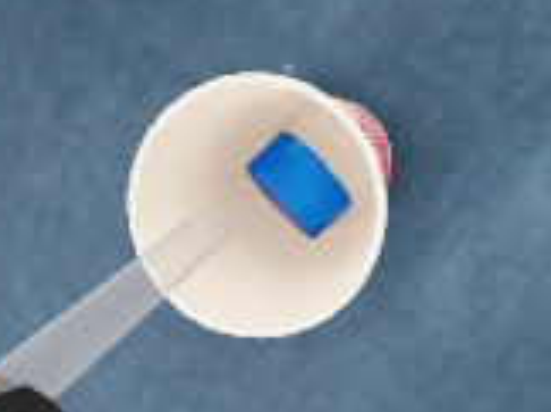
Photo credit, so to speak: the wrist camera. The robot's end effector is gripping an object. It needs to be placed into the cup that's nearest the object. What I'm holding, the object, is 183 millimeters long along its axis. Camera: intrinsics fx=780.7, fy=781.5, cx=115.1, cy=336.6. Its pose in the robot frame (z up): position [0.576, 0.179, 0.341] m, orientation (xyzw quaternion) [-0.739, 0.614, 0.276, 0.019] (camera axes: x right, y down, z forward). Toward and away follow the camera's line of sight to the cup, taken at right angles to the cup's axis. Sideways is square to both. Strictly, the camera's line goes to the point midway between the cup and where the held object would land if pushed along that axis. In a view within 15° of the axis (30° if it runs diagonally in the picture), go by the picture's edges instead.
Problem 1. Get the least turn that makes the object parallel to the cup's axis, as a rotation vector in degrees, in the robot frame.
[1, 6, 0]
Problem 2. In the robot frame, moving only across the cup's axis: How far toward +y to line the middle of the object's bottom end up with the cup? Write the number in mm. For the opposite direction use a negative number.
-1.4
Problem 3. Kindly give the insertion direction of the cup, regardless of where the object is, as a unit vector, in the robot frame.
[0.00, 0.00, -1.00]
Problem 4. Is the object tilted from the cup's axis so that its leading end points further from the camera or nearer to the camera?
nearer
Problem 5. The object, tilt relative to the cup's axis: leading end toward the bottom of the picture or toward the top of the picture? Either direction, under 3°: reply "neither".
up
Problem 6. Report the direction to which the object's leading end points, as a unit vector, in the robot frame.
[0.10, -0.01, -0.99]
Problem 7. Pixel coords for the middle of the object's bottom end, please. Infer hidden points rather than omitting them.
(210, 228)
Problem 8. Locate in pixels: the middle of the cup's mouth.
(247, 212)
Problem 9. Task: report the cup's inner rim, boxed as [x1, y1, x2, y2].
[133, 82, 376, 331]
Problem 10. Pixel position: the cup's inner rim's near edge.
(360, 145)
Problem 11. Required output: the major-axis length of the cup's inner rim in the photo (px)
251 px
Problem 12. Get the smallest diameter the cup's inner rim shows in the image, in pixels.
240 px
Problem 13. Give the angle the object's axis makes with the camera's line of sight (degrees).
26.4°
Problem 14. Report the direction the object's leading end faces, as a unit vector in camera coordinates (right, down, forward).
[0.45, -0.40, 0.80]
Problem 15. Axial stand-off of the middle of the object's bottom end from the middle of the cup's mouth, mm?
Can't tell exactly at this size: about 13 to 38 mm. A closer look would help.
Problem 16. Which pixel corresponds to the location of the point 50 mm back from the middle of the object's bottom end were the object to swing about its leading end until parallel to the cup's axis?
(133, 273)
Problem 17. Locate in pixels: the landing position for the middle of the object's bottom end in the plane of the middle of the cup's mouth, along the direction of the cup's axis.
(243, 209)
